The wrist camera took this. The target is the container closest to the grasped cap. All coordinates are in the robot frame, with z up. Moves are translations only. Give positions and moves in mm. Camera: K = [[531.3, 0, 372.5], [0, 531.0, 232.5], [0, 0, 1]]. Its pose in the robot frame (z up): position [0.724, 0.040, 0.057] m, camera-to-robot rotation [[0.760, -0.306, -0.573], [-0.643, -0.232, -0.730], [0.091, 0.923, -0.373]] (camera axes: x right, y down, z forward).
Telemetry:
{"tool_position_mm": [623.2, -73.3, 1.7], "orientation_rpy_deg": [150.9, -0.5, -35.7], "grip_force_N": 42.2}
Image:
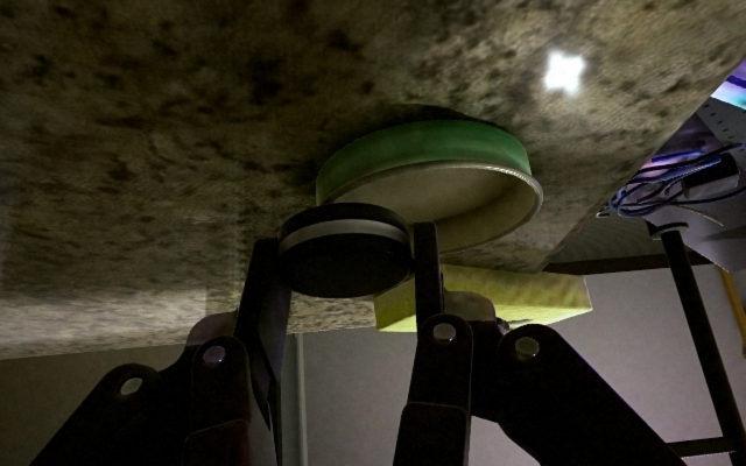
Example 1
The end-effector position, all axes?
[623.2, -73.3, 1.7]
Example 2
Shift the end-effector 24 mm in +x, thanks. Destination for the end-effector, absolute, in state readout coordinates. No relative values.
[647.2, -73.3, 1.7]
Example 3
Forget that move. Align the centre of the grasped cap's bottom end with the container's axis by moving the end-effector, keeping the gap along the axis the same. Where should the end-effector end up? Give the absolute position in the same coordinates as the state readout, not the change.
[639.5, -95.8, 1.7]
